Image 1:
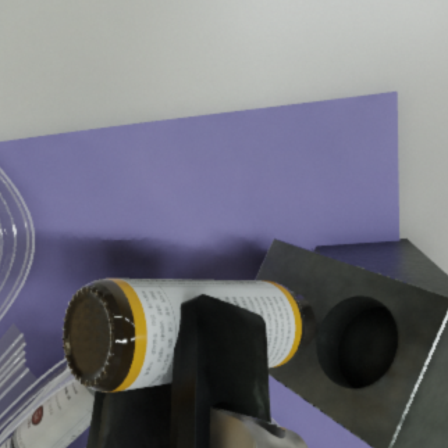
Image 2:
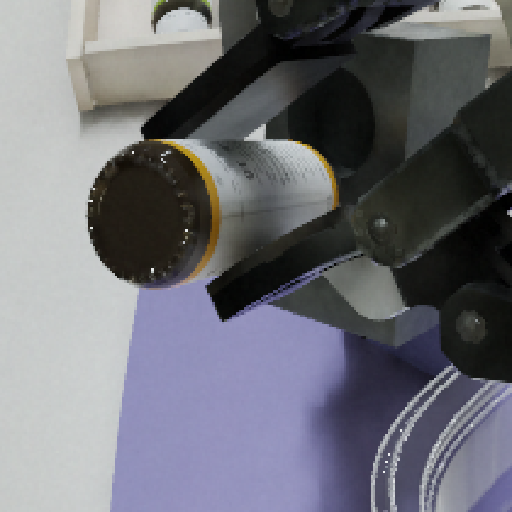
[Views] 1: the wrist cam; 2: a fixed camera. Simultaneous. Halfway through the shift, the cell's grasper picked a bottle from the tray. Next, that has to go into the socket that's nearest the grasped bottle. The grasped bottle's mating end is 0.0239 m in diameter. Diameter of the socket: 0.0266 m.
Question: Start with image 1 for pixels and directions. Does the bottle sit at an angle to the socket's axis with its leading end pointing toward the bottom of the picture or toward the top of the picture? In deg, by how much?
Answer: 16.0° up
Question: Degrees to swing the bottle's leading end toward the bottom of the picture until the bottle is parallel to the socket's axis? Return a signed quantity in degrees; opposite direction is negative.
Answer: +16.0
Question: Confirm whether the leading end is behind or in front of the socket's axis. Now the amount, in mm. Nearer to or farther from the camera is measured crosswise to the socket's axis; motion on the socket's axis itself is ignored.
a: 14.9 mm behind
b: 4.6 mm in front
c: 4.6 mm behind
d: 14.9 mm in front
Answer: a
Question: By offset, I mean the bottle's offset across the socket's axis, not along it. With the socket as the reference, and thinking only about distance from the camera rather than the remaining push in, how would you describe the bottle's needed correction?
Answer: Closer to the camera
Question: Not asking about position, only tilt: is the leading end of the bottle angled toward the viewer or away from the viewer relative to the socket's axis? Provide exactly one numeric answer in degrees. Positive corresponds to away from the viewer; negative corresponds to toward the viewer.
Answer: +10.4
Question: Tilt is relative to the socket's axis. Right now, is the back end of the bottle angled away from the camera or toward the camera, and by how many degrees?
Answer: Toward the camera, 10.4 degrees
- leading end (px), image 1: (289, 321)
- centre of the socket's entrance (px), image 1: (354, 340)
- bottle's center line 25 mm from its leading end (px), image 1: (232, 325)
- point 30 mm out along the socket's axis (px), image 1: (284, 309)
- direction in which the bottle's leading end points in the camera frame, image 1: [0.76, 0.10, 0.65]
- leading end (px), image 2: (306, 195)
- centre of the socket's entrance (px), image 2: (329, 121)
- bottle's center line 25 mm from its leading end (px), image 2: (257, 201)
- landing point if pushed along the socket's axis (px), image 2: (336, 186)
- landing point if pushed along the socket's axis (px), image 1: (313, 332)
